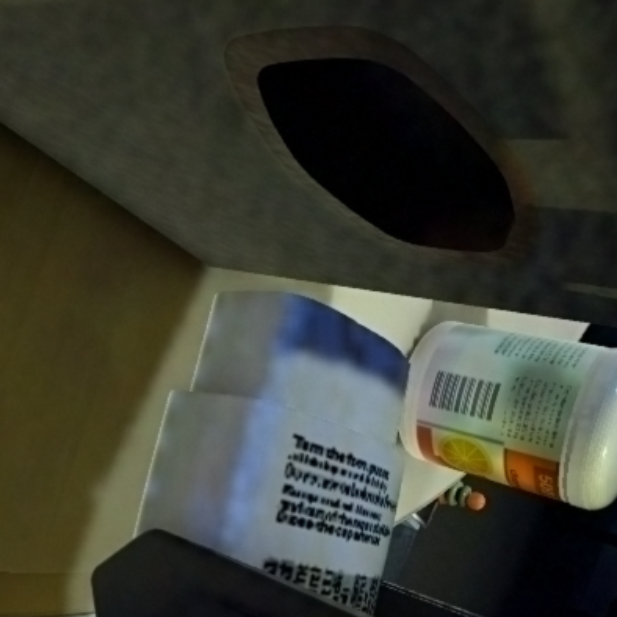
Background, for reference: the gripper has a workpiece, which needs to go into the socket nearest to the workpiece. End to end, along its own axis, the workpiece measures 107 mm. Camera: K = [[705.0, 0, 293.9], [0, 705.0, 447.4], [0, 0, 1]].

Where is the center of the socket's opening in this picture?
[395, 173]
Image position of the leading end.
[321, 340]
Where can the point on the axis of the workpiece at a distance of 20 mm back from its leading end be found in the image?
[293, 462]
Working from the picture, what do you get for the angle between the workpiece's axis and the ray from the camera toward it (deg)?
74.6
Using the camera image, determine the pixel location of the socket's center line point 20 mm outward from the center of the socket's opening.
[342, 323]
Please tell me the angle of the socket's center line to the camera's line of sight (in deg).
65.2
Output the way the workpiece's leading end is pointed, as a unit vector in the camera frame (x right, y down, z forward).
[0.22, -0.97, 0.11]
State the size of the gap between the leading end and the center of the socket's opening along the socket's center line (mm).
17.9
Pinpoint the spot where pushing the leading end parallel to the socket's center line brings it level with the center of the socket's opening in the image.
[357, 235]
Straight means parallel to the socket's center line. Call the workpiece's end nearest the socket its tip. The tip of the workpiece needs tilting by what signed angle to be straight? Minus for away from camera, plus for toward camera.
+4.3°
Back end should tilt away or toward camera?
away
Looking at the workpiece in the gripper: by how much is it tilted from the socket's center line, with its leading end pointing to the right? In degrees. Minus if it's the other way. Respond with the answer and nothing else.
-6.3
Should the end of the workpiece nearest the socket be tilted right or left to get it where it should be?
right
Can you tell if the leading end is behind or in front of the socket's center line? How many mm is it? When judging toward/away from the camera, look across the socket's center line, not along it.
24.9 mm behind
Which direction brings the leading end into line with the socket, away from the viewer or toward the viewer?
toward
